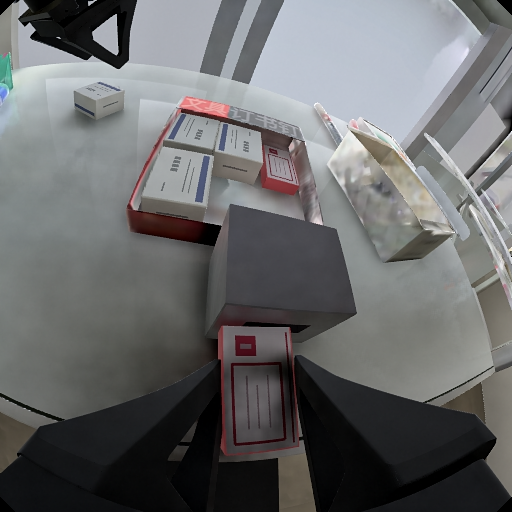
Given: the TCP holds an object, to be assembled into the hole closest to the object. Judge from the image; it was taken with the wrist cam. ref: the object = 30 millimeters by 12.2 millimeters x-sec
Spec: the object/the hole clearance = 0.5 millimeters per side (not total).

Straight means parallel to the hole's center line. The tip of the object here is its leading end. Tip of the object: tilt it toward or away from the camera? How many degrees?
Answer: Away, 2°
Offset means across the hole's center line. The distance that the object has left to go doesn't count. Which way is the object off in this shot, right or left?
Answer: It's off to the left.
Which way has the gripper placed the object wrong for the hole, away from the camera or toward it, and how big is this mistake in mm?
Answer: Toward the camera, 3.9 mm.
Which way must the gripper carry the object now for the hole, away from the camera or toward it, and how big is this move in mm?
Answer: Away from the camera, 3.9 mm.
